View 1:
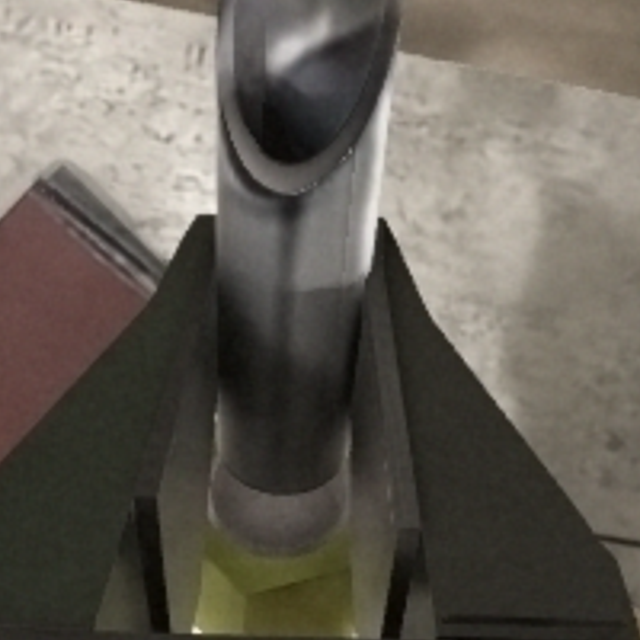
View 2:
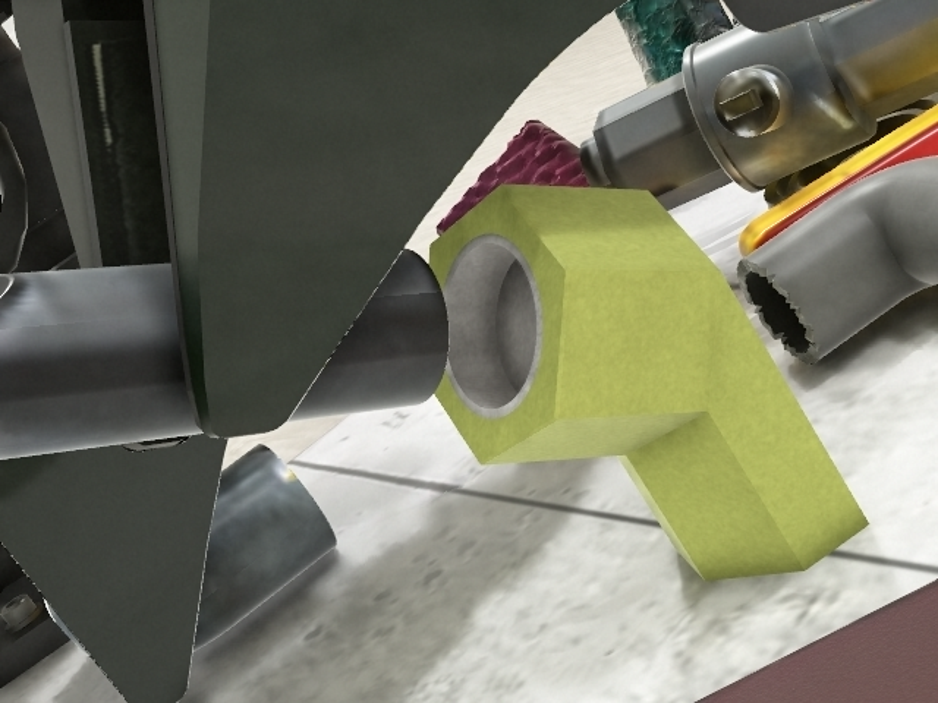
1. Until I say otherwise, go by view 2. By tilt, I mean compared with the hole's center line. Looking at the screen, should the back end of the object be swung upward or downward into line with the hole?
upward
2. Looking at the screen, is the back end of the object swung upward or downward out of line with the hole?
downward
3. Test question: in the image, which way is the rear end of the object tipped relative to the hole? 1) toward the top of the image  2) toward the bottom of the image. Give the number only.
2
